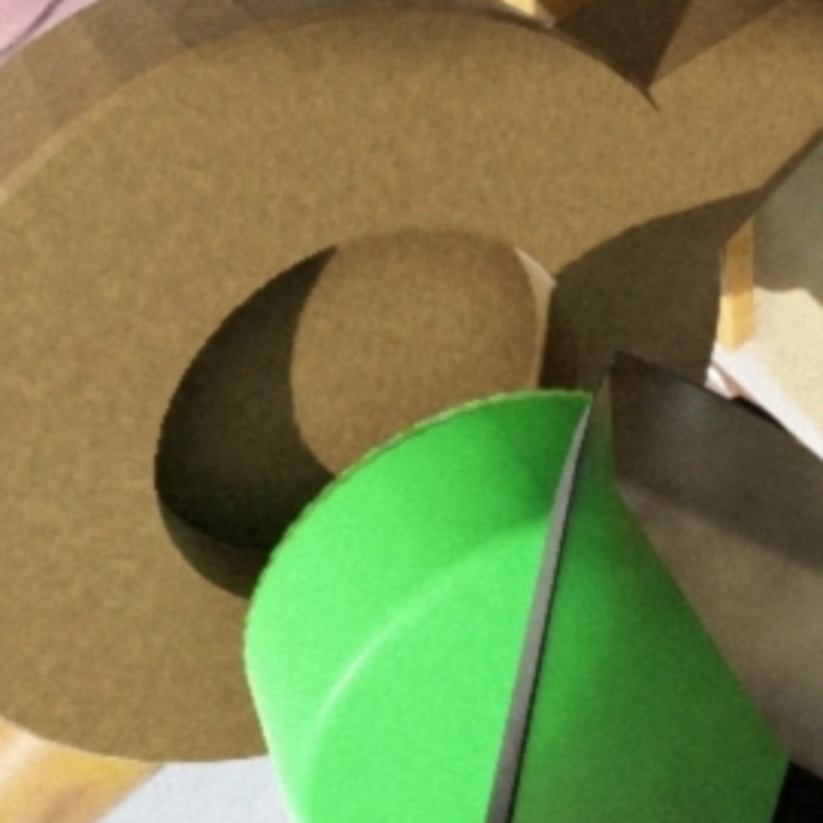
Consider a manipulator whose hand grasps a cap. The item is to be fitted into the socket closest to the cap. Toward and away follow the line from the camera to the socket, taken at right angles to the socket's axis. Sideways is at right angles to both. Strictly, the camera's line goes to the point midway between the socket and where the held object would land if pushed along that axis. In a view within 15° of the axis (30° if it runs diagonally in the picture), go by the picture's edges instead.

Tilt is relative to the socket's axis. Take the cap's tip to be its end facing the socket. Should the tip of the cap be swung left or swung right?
It should be swung left.
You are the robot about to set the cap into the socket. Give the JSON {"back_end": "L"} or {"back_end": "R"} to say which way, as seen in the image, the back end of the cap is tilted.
{"back_end": "L"}
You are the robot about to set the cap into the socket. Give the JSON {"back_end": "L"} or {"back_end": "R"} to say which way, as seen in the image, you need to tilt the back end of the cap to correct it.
{"back_end": "R"}
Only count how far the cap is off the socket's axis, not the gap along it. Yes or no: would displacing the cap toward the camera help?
Yes
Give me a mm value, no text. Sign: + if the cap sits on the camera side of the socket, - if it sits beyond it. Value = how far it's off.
-5.2
